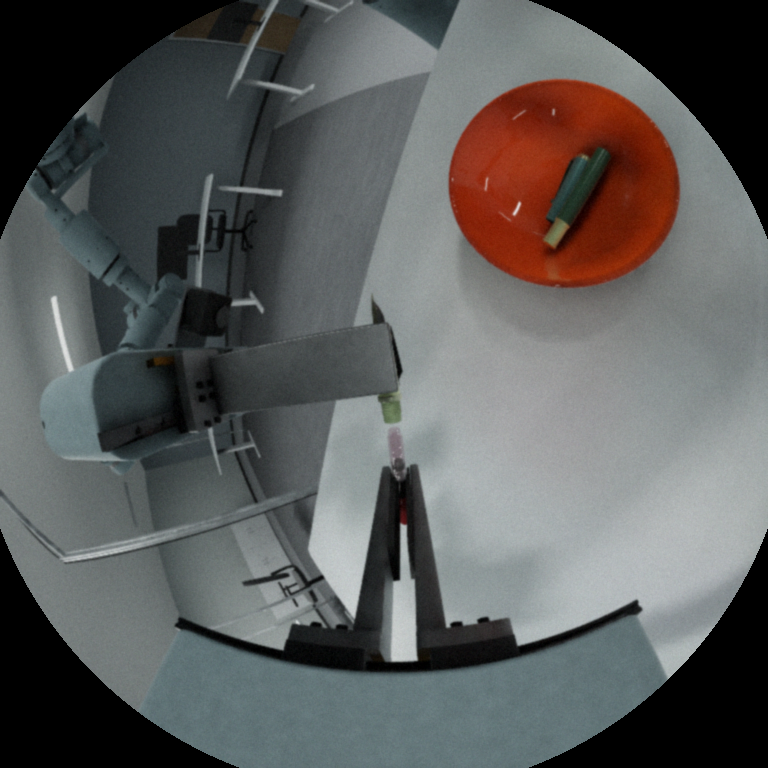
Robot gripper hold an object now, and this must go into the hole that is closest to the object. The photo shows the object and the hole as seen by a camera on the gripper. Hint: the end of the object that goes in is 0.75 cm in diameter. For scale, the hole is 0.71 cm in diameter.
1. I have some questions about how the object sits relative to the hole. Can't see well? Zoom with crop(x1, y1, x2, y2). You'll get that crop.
crop(350, 400, 450, 500)
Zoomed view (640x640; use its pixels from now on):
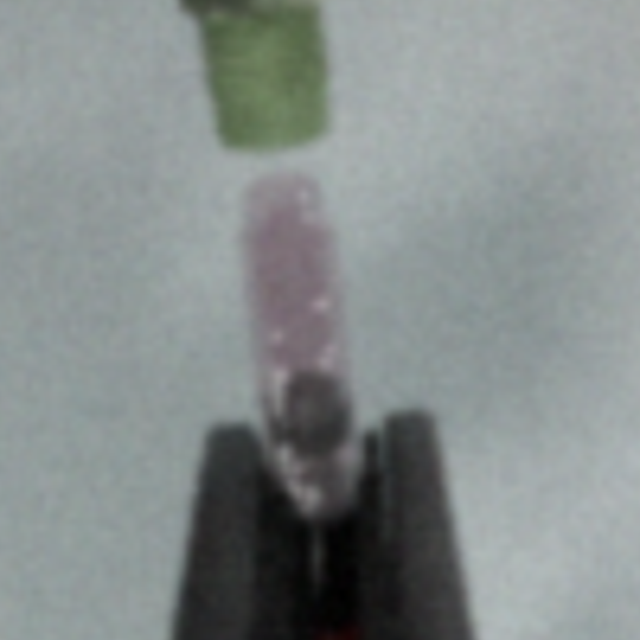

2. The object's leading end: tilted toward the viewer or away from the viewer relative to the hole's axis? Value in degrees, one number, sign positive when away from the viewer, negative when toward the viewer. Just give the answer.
-21

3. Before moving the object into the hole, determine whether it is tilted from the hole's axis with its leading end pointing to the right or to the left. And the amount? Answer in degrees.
0°

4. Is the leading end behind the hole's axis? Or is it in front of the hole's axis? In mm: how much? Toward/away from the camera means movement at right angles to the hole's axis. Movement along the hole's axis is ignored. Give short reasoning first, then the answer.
Leading end at (282, 195), hole at (276, 136)
Gap along the axis ≈ 2.5 mm
Pushed straight in, it lands at (277, 162)
Its miss has a component of 25.3 px toward the viewer
Scale that way ≈ 3.51 px/mm
Offset = 25.3 / 3.51 = 7.2 mm
=> In front, 7.2 mm
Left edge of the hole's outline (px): (227, 143)
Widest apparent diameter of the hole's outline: 97 px
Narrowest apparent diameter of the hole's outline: 24 px
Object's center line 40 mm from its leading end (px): (328, 570)
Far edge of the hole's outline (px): (274, 125)
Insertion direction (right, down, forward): [-0.14, -0.98, -0.11]
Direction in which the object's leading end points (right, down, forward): [-0.12, -0.88, -0.46]
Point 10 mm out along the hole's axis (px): (293, 264)
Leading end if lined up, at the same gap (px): (280, 168)
